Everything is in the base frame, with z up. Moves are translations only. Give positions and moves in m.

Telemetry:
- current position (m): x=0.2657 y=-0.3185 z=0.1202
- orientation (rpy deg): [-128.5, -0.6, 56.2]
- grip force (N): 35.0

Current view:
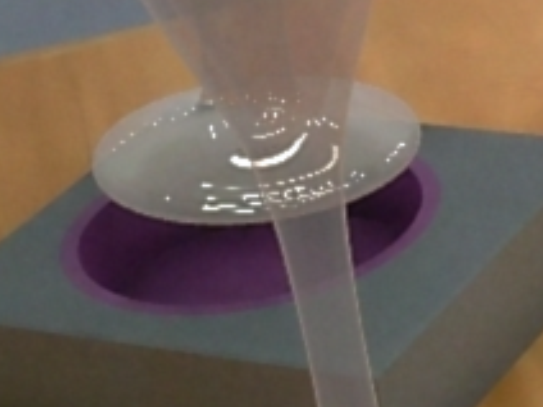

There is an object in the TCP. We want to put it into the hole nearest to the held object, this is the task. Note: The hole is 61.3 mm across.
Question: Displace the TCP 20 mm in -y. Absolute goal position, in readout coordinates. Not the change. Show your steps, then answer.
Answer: Now at x=0.2657 y=-0.3185 z=0.1202
Move by x=0.0000 y=-0.0200 z=0.0000
x: 0.2657 + 0.0000 = 0.2657
y: -0.3185 - 0.0200 = -0.3385
z: 0.1202 + 0.0000 = 0.1202
Final answer: x=0.2657 y=-0.3385 z=0.1202
